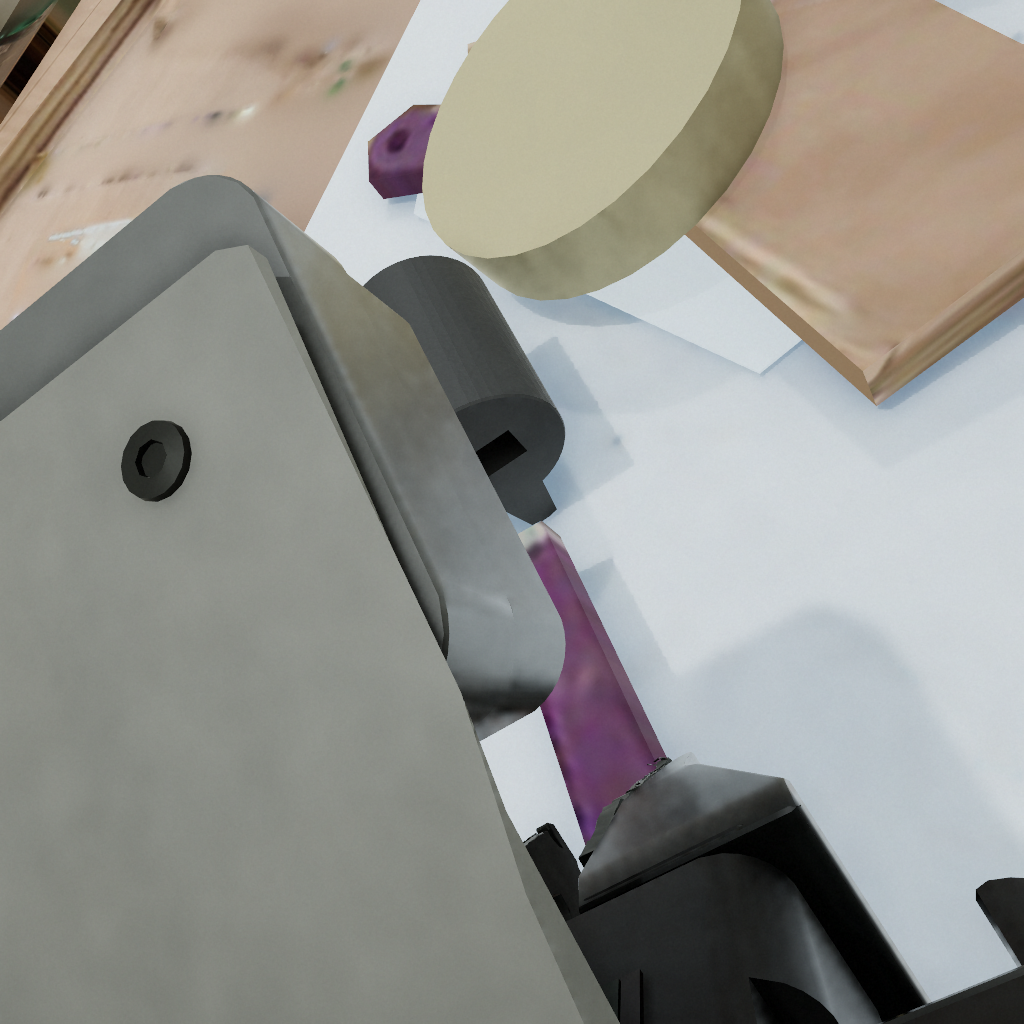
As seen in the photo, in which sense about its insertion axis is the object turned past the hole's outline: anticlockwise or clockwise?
anticlockwise
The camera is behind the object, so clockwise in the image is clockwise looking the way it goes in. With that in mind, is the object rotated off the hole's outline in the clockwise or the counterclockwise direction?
It's rotated off in the counterclockwise direction.
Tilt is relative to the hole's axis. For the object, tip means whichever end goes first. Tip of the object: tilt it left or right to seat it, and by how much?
Left by 3°
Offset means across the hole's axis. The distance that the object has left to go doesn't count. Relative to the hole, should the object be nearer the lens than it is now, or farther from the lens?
Nearer
